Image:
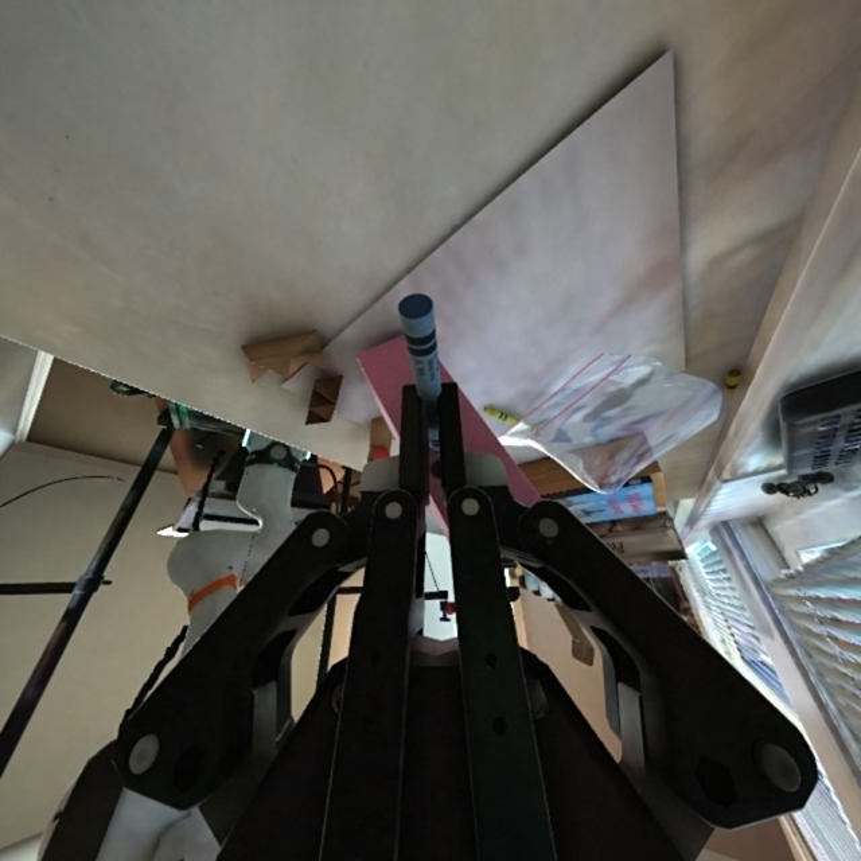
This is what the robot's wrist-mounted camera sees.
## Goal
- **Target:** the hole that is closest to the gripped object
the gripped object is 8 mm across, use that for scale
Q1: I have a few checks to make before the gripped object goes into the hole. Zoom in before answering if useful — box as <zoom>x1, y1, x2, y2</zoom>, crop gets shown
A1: <zoom>380, 390, 520, 530</zoom>
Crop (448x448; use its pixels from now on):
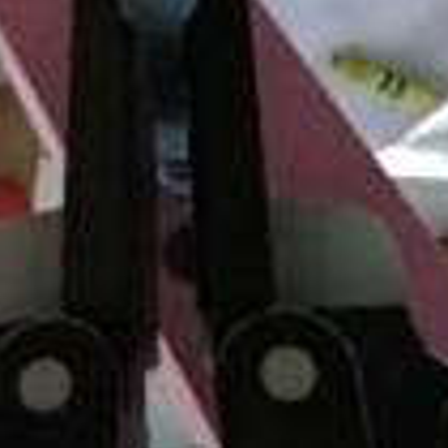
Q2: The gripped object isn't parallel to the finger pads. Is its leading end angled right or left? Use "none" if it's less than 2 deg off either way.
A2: none
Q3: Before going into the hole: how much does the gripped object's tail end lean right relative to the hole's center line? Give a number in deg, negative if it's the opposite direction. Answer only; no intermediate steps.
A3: -1
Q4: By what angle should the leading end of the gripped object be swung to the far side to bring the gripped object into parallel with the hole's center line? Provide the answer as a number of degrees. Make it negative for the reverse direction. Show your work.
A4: Leading end at [191, 202]
50 mm back along its center line: [164, 38]
If it were straight, that would be at [169, 16]
The difference has a component of 20.8 px to the near side
At about 7.2 px/mm, that's 20.8 / 7.2 = 2.9 mm
Its tail end leans asin(2.9 / 50) = 3° that way, so its leading end points to the far side
So: -3
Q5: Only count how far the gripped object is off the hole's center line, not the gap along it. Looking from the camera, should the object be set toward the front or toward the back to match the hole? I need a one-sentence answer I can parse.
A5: It should be set toward the front.
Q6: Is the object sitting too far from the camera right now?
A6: Yes
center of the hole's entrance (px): [195, 252]
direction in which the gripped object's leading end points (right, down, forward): [0.09, 0.44, 0.89]
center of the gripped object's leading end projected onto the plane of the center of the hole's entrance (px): [192, 211]
